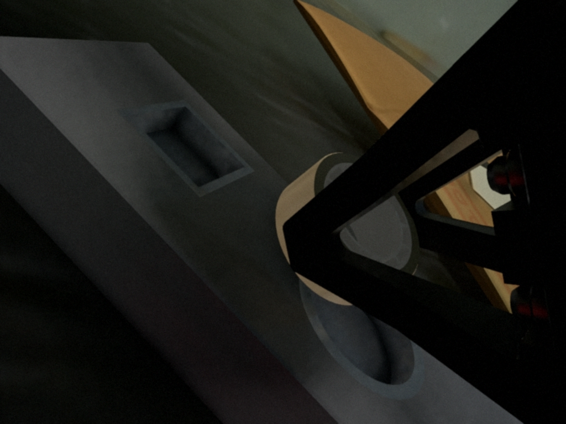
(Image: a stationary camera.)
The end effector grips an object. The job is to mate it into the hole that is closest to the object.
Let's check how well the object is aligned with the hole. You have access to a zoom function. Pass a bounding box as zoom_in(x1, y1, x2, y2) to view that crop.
zoom_in(160, 80, 500, 420)
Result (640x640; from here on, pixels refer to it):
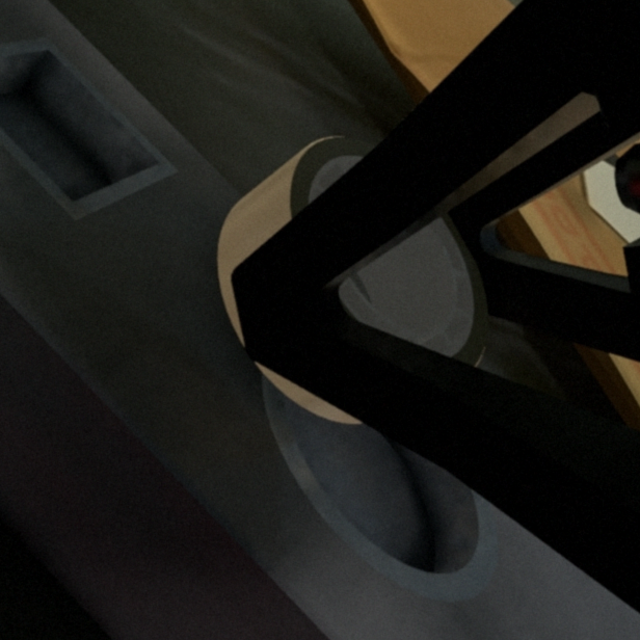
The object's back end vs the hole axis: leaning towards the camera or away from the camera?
Towards
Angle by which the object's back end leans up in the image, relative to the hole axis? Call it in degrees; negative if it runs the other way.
-10.2
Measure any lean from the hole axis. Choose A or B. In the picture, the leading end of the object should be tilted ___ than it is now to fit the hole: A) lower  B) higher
A
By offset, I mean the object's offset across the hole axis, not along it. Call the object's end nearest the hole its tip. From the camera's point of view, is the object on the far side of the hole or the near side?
The near side
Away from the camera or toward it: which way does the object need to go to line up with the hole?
away
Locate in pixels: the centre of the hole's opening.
[384, 450]
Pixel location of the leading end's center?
[320, 300]
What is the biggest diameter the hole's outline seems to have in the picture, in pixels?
271 px
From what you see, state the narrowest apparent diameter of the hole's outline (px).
129 px
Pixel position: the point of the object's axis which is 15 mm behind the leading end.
[384, 260]
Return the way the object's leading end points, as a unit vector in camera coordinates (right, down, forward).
[-0.59, 0.45, 0.67]
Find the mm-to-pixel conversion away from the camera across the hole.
3.0
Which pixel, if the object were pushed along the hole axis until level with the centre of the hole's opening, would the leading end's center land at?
[280, 337]
